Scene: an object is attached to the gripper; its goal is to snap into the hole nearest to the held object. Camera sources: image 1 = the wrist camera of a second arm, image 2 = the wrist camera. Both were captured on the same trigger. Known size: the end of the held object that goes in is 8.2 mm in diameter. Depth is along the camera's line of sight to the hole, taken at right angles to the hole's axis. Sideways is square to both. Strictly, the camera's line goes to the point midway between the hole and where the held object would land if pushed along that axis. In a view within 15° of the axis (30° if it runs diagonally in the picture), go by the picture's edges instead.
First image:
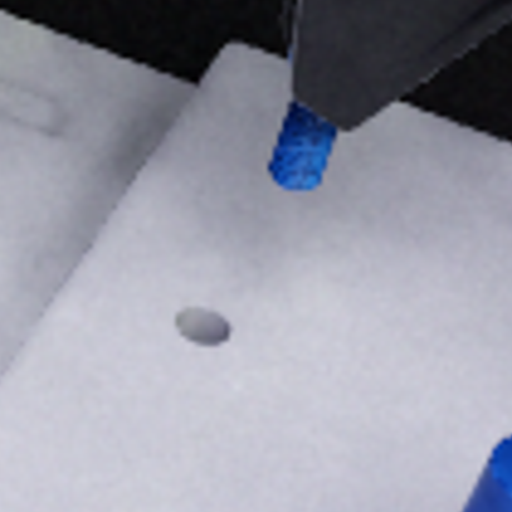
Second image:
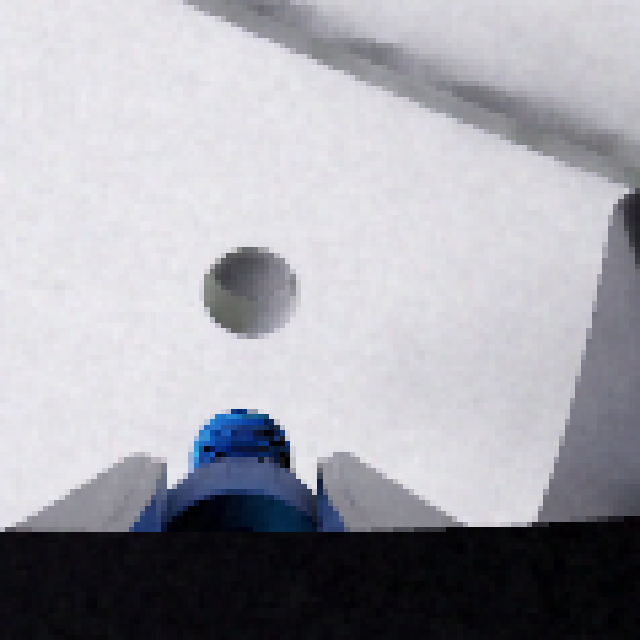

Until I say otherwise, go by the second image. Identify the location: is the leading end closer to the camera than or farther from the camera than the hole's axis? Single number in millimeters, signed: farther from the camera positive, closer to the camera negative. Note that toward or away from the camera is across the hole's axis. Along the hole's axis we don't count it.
5.1

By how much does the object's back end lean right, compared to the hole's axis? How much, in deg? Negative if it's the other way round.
0

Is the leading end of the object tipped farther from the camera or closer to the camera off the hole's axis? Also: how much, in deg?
2° farther

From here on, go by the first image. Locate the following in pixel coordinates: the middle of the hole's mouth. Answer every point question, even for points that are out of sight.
[203, 325]

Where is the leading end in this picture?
[294, 176]

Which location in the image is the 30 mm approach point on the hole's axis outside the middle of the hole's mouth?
[257, 179]

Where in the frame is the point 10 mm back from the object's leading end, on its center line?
[311, 123]

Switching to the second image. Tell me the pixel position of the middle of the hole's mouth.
[251, 293]

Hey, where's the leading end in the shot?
[241, 452]

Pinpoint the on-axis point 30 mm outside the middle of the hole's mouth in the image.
[246, 390]

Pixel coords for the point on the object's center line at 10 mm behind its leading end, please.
[240, 490]

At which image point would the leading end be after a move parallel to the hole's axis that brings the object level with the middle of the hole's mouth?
[247, 342]

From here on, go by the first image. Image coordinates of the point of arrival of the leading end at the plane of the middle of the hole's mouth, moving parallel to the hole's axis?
[234, 330]
